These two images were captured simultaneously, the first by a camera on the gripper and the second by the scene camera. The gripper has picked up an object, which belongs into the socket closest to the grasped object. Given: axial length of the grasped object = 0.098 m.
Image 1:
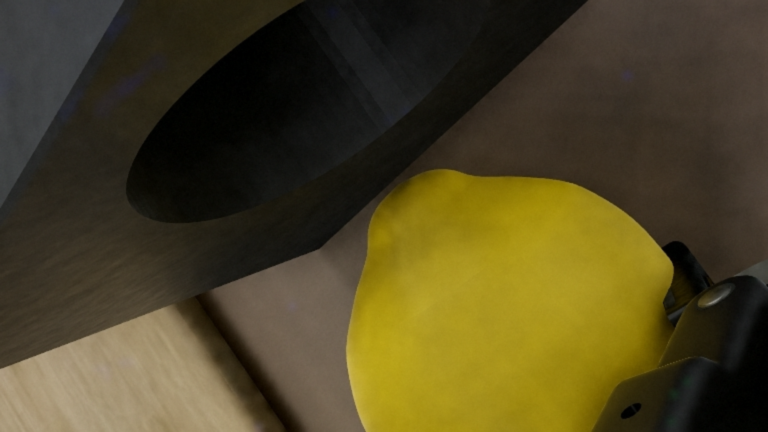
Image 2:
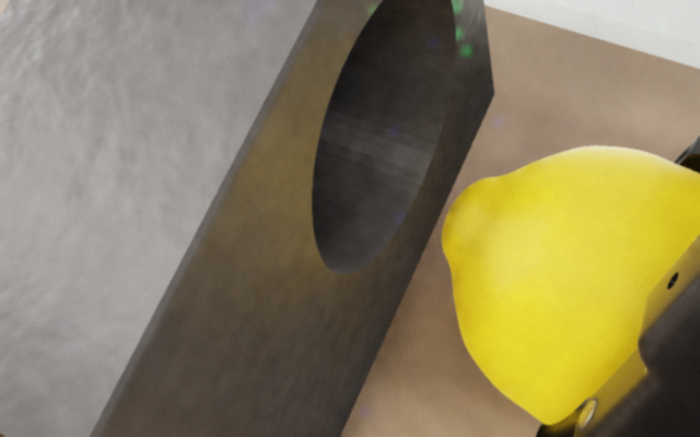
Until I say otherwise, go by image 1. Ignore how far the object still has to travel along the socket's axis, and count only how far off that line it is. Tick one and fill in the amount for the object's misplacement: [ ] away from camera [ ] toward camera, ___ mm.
Away from camera, 16.8 mm

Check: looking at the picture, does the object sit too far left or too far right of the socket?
Too far right

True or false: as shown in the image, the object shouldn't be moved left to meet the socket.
False

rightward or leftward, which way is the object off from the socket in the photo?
rightward

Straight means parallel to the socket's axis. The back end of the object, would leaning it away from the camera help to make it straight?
No

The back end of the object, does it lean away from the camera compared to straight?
Yes

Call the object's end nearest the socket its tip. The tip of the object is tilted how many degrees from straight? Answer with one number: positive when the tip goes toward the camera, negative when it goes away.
+14°
